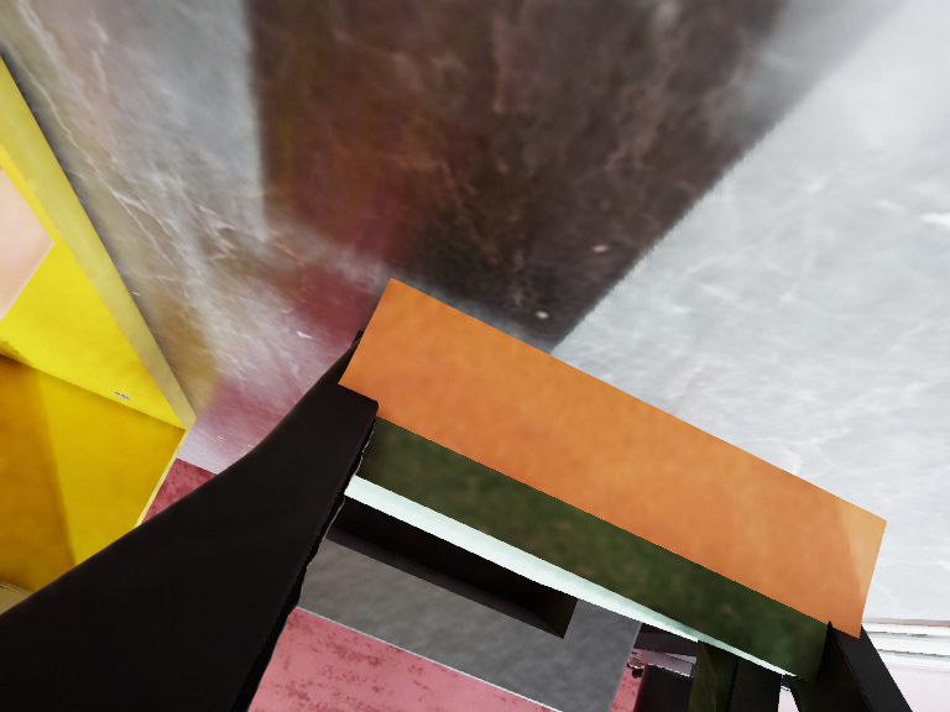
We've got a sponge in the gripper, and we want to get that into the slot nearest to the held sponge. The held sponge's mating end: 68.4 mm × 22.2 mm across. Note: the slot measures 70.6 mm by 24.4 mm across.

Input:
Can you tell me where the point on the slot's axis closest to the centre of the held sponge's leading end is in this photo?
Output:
(469, 552)
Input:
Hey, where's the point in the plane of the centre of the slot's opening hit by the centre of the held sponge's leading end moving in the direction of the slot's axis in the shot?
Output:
(433, 488)
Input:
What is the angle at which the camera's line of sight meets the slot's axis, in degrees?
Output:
13 deg
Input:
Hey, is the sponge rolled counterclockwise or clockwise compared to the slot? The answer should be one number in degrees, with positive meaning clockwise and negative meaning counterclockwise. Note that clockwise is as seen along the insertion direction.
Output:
1
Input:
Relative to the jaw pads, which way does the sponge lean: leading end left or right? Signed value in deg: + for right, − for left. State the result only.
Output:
0
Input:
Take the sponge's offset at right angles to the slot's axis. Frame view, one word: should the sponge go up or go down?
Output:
down
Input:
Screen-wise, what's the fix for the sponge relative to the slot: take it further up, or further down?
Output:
Take it further down on the screen.
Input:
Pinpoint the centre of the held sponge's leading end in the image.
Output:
(437, 490)
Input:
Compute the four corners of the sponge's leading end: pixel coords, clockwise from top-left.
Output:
(335, 396), (568, 503), (537, 582), (297, 475)
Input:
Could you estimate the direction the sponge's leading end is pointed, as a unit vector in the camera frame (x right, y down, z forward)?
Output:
[-0.23, 0.17, 0.96]
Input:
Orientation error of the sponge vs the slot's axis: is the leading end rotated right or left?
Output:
left
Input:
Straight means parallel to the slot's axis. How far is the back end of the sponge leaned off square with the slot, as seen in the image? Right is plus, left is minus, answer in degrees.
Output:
3°
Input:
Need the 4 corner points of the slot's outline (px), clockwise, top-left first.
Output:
(362, 454), (595, 554), (563, 638), (324, 540)
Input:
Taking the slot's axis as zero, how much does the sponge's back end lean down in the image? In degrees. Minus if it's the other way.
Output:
-4
